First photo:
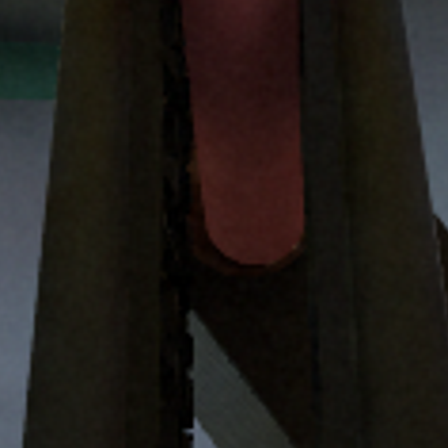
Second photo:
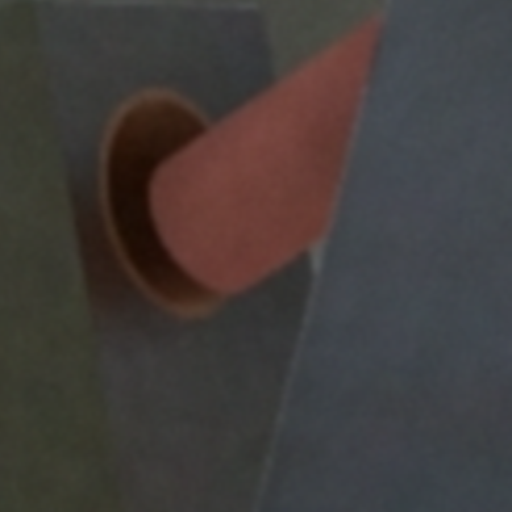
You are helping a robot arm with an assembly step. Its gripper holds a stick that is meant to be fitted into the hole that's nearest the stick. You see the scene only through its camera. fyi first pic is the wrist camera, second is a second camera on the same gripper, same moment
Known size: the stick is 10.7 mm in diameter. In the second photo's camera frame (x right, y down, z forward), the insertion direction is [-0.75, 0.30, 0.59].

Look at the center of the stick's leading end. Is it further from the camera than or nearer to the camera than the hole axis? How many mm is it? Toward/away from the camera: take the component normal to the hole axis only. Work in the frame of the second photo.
1.6 mm nearer
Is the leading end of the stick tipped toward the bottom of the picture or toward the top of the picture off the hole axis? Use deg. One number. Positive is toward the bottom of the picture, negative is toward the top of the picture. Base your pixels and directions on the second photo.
16
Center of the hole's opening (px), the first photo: (246, 196)
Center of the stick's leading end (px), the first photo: (255, 216)
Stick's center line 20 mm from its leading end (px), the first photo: (249, 135)
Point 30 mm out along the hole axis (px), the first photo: (298, 128)
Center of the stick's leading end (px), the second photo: (201, 226)
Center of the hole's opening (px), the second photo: (175, 201)
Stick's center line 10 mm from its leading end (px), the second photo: (298, 161)
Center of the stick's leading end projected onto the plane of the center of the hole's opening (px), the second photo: (170, 235)
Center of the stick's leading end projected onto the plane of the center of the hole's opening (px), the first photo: (251, 221)
